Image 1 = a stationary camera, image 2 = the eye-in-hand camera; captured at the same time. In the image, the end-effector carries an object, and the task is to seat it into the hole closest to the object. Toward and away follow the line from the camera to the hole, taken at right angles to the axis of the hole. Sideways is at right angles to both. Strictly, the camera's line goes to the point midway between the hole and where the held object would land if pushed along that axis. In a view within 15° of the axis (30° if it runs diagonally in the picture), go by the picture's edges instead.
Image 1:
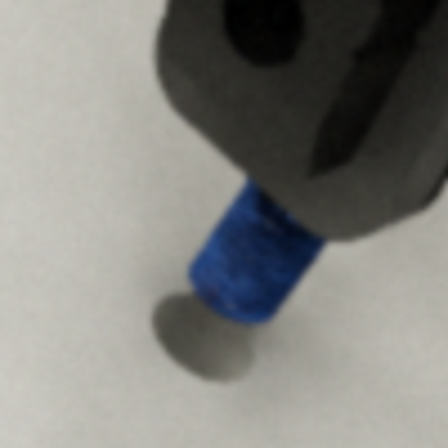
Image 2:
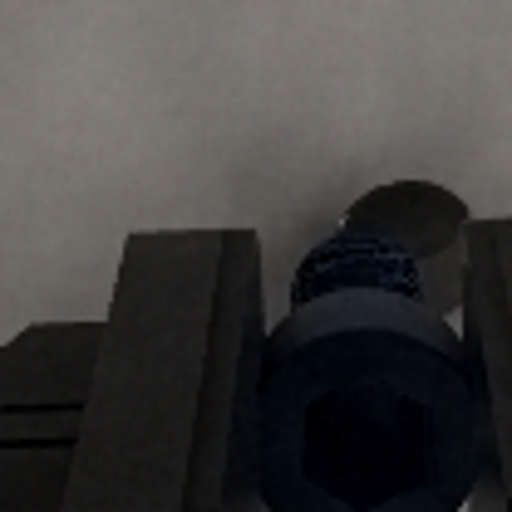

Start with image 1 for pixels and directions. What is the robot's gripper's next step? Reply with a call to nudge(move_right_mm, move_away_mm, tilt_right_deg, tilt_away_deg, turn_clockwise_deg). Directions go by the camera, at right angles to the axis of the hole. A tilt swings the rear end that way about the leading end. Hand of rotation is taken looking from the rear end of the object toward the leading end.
nudge(0.4, -3.6, 0, 0, 0)
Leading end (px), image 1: [232, 289]
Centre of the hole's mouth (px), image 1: [204, 336]
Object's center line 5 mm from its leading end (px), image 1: [260, 249]
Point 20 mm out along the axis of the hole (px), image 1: [326, 165]
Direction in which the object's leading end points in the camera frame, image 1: [-0.37, 0.70, 0.61]
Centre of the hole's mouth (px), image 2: [409, 253]
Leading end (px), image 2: [356, 292]
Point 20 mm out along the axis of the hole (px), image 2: [417, 349]
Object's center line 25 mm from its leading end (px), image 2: [363, 425]
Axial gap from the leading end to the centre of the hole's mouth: 3 mm
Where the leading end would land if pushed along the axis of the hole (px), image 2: [356, 280]
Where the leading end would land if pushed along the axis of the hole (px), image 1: [217, 310]
